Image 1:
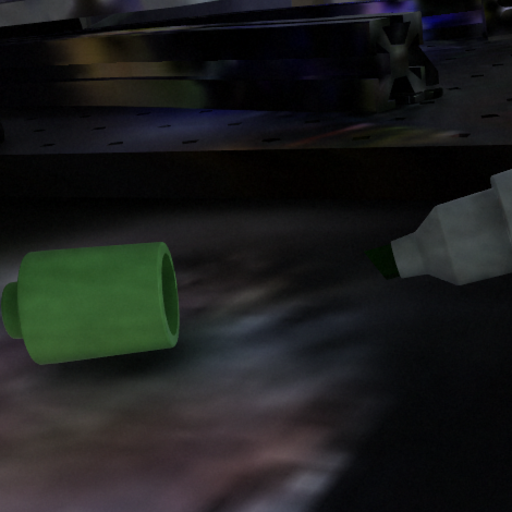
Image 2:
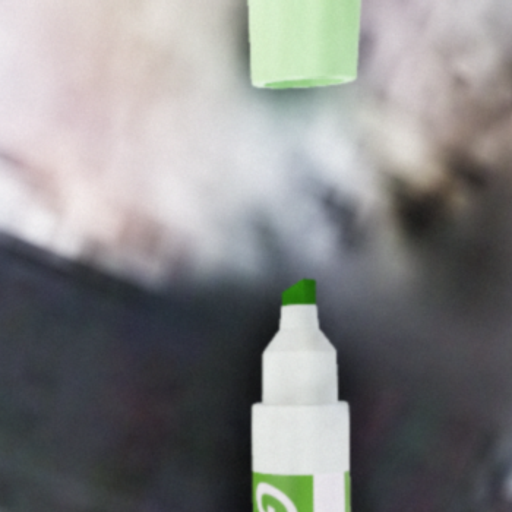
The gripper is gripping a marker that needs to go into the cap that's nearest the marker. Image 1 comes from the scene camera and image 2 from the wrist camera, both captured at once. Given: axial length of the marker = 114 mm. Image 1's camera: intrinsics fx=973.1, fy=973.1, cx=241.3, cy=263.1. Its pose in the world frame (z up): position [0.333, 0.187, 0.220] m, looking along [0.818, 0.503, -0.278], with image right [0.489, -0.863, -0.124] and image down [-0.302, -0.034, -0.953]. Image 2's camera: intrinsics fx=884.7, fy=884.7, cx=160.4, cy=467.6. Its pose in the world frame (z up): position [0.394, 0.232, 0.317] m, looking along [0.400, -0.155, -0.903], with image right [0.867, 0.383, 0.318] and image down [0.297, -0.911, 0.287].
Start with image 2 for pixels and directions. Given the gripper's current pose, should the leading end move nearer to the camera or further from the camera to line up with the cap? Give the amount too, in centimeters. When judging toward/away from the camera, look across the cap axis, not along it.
0.2 cm further
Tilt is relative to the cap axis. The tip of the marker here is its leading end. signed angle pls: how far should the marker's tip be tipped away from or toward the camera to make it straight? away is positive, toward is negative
-13°
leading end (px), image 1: (368, 264)
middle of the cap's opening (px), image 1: (169, 294)
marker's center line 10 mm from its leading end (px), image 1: (430, 246)
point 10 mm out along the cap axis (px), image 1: (231, 287)
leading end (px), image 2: (301, 280)
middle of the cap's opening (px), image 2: (303, 82)
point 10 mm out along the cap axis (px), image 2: (303, 146)
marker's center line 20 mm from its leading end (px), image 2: (302, 394)
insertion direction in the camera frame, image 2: [-0.04, -0.95, -0.31]
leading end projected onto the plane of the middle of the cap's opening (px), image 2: (302, 81)
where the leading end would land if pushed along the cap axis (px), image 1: (167, 285)
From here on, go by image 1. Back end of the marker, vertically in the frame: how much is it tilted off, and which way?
10°, up
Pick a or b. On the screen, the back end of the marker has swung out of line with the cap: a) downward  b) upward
b
